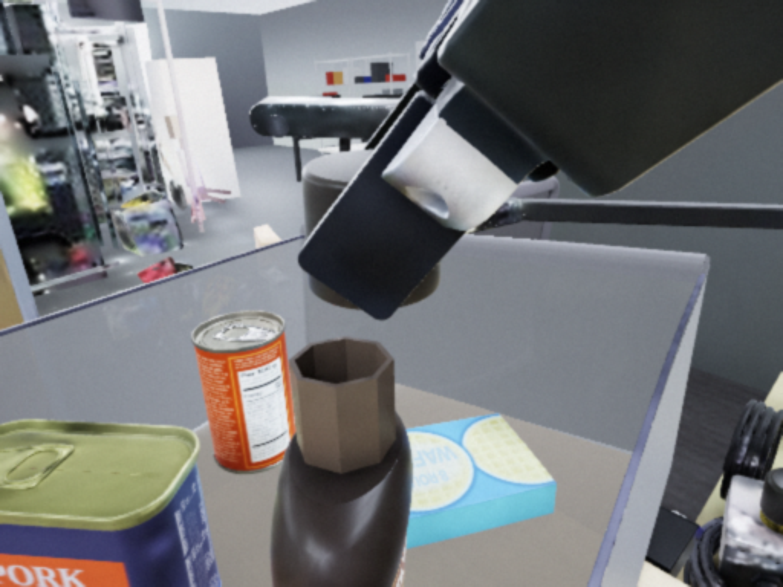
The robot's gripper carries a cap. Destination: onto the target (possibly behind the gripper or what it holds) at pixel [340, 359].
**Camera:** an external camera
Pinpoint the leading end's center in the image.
[374, 278]
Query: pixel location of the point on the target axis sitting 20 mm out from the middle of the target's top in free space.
[334, 281]
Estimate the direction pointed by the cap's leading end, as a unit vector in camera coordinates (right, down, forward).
[0.01, 0.88, 0.47]
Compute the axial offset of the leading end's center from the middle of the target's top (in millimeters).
19 mm
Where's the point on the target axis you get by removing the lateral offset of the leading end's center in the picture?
[335, 284]
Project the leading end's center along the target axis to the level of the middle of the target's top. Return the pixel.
[377, 352]
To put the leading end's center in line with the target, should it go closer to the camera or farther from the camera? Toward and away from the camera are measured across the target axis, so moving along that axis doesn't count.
Closer
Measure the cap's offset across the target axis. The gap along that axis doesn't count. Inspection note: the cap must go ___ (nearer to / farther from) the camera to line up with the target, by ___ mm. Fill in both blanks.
Nearer to, 2 mm
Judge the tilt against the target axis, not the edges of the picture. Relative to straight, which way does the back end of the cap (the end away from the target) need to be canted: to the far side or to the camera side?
Far side
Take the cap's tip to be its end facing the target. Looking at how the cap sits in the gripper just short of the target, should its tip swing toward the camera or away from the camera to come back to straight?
Its tip should swing 7° toward the camera.
